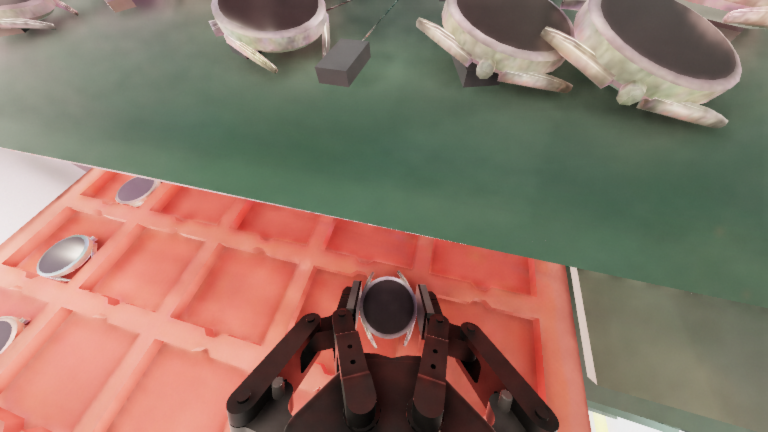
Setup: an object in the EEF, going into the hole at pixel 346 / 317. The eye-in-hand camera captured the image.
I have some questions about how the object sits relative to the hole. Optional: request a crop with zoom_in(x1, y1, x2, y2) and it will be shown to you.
zoom_in(210, 120, 520, 430)
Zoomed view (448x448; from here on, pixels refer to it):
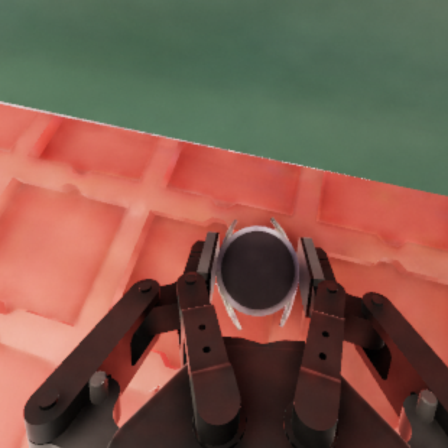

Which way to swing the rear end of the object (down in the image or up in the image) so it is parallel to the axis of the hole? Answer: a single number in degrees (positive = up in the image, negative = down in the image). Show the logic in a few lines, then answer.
Leading end at (256,270)
10 mm back along its center line: (257,268)
If it were straight, that would be at (256,267)
The difference has a component of 1.4 px down in the image
At about 1.94 px/mm, that's 1.4 / 1.94 = 0.7 mm
Its rear end leans asin(0.7 / 10) = 4° that way, so its leading end points up in the image
Final answer: +4

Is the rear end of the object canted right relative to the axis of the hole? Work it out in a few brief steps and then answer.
Leading end at (256,270)
10 mm back along its center line: (257,268)
If it were straight, that would be at (256,267)
The difference has a component of 1.8 px right
At about 1.83 px/mm, that's 1.8 / 1.83 = 1.0 mm
Its rear end leans asin(1.0 / 10) = 6° that way, so its leading end points left
Final answer: yes

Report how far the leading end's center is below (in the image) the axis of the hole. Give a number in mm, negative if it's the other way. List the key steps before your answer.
Leading end at (256,270), hole at (197,285)
Gap along the axis ≈ 5.2 mm
Pushed straight in, it lands at (257,271)
Its miss has a component of 13.5 px up in the image
Scale that way ≈ 1.85 px/mm
Offset = 13.5 / 1.85 = 7.3 mm
Final answer: -7.3
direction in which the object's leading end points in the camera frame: [-0.05, 0.45, 0.89]
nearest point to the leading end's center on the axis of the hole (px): (196,284)
